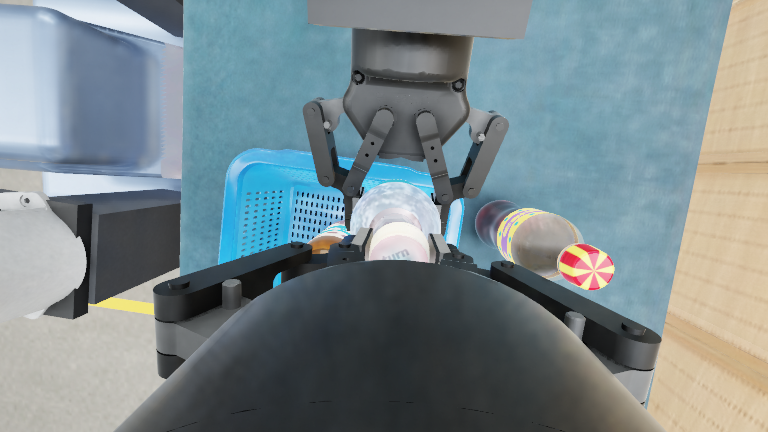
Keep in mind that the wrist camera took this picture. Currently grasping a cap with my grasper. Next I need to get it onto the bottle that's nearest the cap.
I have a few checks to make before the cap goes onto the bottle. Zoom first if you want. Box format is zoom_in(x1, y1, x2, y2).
zoom_in(350, 180, 450, 280)
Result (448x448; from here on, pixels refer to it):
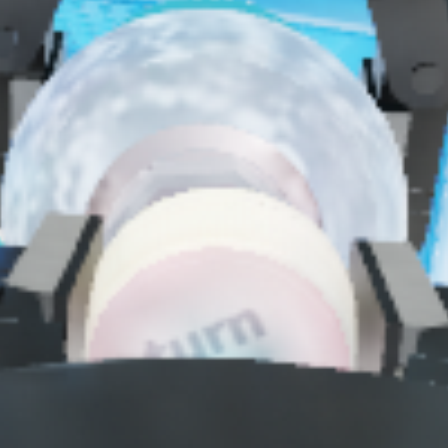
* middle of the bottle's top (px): [202, 271]
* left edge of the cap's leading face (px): [89, 311]
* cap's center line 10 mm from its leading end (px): [219, 347]
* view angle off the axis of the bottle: 11°
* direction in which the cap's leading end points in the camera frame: [0.06, -0.28, 0.96]

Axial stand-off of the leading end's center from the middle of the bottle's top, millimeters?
Hard to tell when looking along the axis: about 0 to 9 mm. A look from the side would settle it.
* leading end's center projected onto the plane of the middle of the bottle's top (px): [220, 303]
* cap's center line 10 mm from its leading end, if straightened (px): [222, 334]

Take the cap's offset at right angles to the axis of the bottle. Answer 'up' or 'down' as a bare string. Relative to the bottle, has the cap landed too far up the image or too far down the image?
down

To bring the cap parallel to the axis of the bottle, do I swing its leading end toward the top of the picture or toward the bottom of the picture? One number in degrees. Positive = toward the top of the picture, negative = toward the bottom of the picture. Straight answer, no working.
-9

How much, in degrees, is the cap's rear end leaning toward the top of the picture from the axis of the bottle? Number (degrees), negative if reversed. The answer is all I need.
-9

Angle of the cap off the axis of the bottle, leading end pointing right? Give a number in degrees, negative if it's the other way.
1
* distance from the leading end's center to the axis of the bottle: 5 mm
